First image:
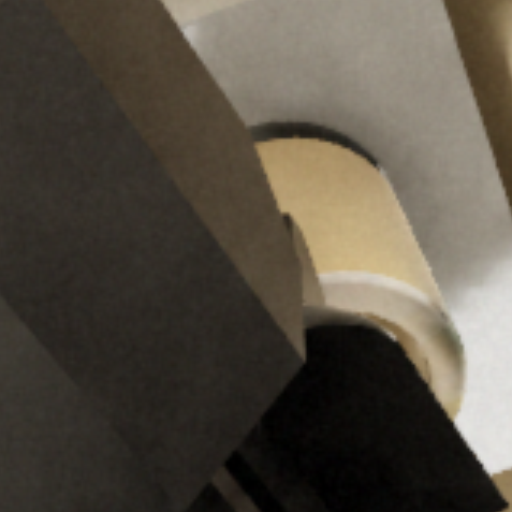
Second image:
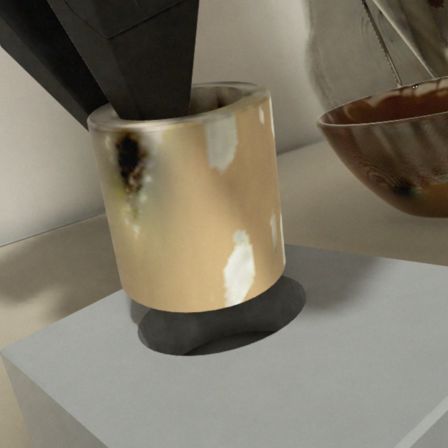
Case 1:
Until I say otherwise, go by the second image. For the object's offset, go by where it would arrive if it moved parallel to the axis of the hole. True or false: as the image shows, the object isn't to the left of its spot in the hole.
False
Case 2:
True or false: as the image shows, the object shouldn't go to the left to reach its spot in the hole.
True
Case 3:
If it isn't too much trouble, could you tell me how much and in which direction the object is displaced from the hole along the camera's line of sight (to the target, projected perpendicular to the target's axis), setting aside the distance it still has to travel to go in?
2.5 mm away from the camera
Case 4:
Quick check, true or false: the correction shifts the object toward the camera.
True
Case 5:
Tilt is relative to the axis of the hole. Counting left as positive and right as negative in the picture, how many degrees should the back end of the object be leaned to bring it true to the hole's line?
6°
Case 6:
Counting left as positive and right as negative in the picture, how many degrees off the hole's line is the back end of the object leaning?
-6°
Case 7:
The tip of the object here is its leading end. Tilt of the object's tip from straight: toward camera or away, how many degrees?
Away, 9°
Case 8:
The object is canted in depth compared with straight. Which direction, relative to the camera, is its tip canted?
Away from the camera
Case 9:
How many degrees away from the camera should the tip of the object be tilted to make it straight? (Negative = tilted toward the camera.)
-9°
